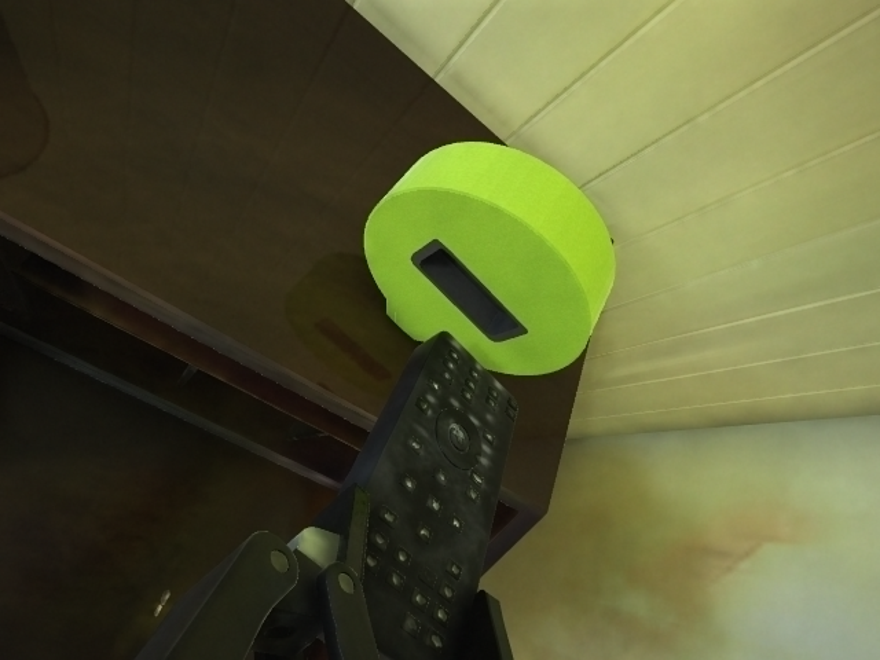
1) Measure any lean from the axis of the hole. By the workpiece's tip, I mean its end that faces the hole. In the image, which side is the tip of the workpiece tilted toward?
Left
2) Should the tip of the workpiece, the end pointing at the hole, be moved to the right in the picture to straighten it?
Yes
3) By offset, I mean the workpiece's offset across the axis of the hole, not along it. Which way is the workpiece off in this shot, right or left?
It's off to the right.
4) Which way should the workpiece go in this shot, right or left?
It should go left.
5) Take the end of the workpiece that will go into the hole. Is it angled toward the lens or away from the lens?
Away from the lens
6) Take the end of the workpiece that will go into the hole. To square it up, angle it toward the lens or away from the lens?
Toward the lens
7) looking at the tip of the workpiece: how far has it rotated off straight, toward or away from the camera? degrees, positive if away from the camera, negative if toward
+20°
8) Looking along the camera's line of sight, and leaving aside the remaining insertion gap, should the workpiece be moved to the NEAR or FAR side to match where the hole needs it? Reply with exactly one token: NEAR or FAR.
NEAR
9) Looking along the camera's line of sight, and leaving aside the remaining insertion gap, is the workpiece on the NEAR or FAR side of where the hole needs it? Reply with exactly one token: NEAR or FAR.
FAR
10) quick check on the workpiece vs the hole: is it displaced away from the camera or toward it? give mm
away from the camera, 7.9 mm
